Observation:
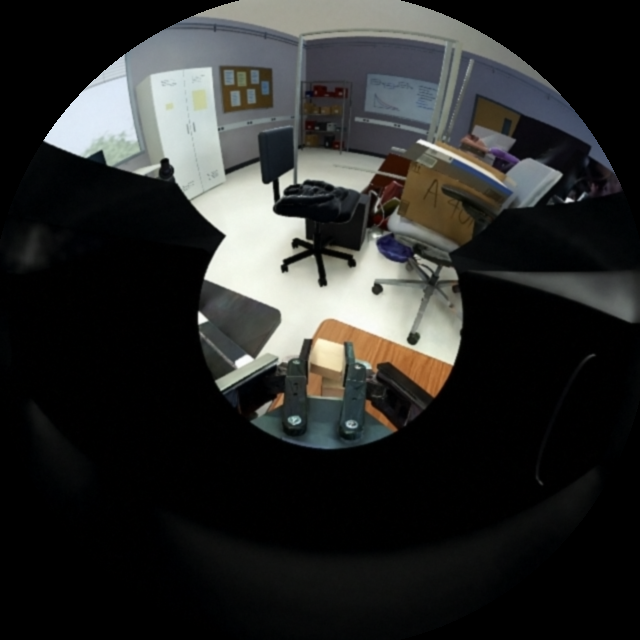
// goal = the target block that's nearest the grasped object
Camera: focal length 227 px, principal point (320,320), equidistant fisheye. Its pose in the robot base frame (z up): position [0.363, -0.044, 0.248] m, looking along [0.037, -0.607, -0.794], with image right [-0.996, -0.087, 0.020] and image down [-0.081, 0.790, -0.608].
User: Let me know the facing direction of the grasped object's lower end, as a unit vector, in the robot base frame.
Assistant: [0.00, 0.17, -0.99]
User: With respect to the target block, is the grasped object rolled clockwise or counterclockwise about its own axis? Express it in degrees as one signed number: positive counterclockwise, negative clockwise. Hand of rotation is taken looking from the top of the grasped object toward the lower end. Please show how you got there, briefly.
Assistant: Across its lower end, its midline runs from (312,359) to (343,368)
Matched to the target block, that would run from (311,362) to (344,365)
So it's rolled about 14° clockwise
Final answer: -14
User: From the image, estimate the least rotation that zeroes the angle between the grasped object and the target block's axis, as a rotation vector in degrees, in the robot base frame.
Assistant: [-10, 0, 0]
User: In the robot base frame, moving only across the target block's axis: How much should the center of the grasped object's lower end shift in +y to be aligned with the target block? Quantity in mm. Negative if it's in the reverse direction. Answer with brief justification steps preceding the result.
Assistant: Move right ≈ 10.9 mm, along [-1.00, 0.09, 0.00]
Move away from the camera ≈ -2.8 mm, along [-0.09, -1.00, 0.00]
y: 10.9 × 0.09 + -2.8 × -1.0 = 3.8 mm
Final answer: 3.8
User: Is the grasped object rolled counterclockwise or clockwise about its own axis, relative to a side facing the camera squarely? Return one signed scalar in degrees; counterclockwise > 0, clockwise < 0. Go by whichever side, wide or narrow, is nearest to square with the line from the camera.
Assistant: -13
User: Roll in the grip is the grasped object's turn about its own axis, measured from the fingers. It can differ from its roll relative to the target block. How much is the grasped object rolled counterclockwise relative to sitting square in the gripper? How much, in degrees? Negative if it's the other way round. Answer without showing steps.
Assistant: -15
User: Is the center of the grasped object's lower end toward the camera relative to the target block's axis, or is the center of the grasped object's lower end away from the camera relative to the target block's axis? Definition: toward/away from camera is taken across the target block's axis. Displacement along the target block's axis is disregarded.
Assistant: Away
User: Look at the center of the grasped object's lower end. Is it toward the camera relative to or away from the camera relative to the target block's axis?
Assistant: Away
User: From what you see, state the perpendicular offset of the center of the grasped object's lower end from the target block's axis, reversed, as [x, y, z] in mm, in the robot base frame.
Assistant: [-10.6, 3.8, 0.0]
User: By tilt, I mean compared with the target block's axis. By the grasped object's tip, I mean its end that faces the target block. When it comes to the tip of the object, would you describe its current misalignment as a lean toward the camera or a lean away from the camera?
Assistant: Toward
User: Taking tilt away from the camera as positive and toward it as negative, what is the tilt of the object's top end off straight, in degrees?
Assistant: +10°
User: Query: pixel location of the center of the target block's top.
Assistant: (338,373)
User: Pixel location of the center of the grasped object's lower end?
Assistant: (327,363)
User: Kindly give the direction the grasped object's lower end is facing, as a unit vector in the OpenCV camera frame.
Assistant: [-0.03, 0.73, 0.68]
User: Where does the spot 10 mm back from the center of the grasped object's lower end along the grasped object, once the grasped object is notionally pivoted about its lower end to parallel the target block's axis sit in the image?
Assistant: (328,358)
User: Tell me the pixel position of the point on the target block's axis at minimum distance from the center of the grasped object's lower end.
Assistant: (339,368)
